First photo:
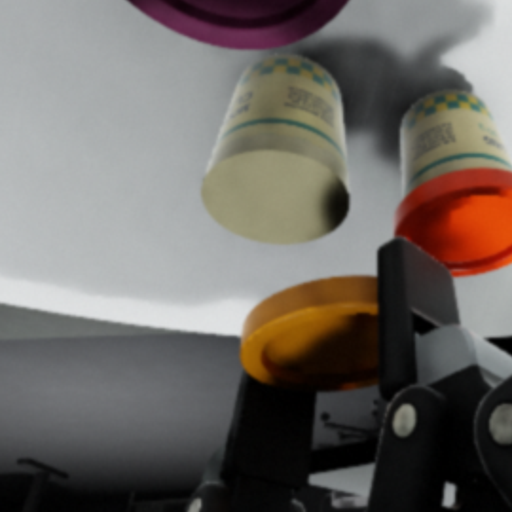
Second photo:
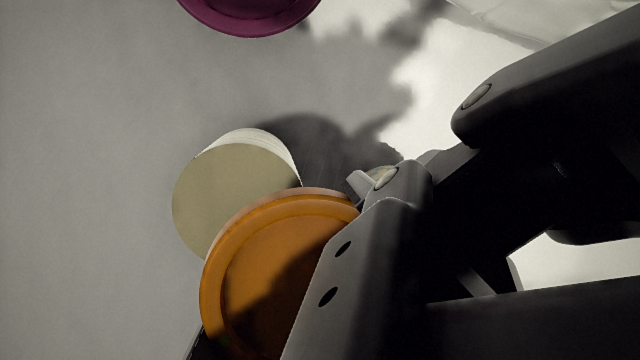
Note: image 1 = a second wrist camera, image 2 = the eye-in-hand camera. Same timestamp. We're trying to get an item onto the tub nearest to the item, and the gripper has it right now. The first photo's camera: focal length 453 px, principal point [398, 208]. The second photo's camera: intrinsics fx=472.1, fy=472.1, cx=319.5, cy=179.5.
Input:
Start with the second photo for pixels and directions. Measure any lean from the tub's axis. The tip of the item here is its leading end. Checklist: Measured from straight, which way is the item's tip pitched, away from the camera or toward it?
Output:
The tip is pitched 2° away from the camera.

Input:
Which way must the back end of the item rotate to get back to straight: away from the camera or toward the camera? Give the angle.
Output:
Away from the camera, 2°

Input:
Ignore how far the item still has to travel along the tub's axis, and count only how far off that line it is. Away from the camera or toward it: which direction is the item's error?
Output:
Away from the camera.

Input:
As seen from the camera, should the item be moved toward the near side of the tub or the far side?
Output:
near

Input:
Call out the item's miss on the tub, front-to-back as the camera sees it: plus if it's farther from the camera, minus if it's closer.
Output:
+6 mm

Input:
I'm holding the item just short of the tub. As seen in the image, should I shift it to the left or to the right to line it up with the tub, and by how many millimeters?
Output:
To the left, 20 mm

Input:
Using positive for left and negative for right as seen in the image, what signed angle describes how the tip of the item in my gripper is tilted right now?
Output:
4°

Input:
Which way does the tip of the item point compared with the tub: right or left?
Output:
Left

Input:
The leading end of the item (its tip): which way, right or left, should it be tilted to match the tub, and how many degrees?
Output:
Right, 4°
